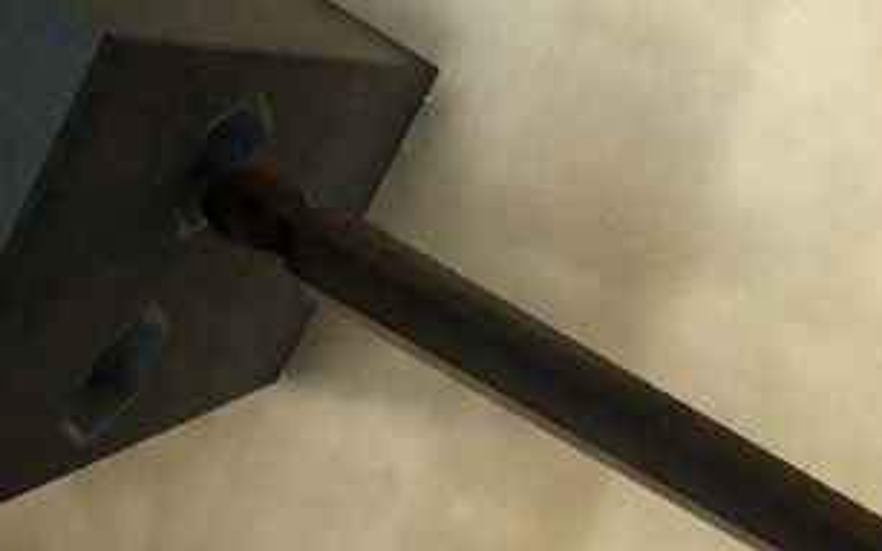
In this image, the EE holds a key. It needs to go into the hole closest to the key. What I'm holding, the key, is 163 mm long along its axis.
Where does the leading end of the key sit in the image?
[220, 192]

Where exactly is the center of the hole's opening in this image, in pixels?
[222, 164]

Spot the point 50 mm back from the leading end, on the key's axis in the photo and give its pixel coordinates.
[695, 468]

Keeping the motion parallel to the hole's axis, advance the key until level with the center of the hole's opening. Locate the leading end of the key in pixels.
[199, 180]

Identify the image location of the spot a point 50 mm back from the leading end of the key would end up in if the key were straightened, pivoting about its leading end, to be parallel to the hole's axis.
[696, 468]

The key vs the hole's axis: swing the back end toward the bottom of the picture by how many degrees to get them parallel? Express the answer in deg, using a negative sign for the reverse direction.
0

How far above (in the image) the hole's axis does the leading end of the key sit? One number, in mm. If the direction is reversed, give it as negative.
-2.4

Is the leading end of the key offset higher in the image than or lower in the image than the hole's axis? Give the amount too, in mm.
Lower, 2.4 mm

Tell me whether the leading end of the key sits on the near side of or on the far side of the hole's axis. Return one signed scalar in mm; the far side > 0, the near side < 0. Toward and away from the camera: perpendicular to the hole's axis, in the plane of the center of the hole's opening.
-3.3

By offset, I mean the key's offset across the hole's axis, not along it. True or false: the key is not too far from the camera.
True

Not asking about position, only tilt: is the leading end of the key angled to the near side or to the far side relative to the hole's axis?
Far side

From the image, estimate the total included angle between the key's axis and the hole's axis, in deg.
4°
